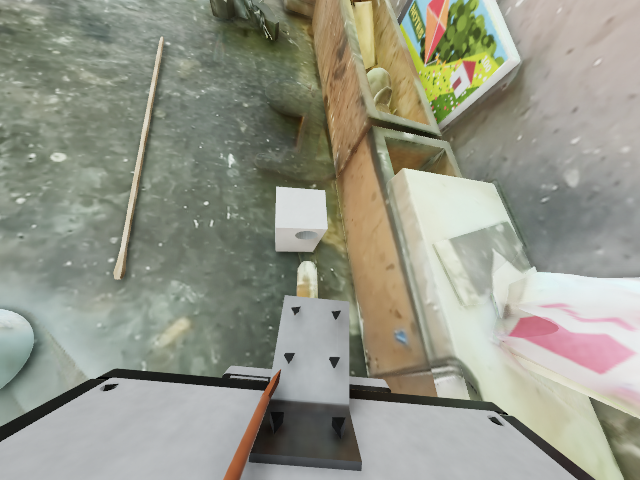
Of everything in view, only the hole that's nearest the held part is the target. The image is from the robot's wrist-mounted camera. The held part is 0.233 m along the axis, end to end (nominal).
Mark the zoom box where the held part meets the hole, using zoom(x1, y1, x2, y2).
zoom(260, 200, 370, 310)
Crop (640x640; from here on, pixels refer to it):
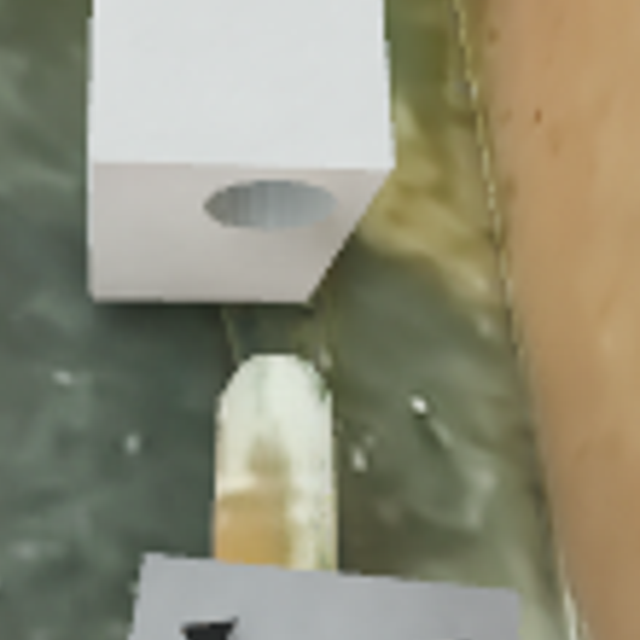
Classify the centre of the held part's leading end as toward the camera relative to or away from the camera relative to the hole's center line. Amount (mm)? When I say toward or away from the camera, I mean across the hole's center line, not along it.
Hard to tell from this view: somewhere between 0.0 mm and 13.0 mm away. I'd look again from closer, or from another side.
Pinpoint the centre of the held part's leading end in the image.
x=275, y=362
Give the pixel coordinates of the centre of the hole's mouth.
x=270, y=206
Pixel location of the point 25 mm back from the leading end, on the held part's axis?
x=276, y=518
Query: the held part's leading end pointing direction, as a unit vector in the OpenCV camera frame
[-0.02, -0.95, 0.31]
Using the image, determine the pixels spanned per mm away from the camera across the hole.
2.0
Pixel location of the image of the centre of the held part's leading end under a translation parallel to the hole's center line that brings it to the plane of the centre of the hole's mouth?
x=270, y=213
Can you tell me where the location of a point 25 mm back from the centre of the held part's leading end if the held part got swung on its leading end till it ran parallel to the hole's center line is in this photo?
x=280, y=518
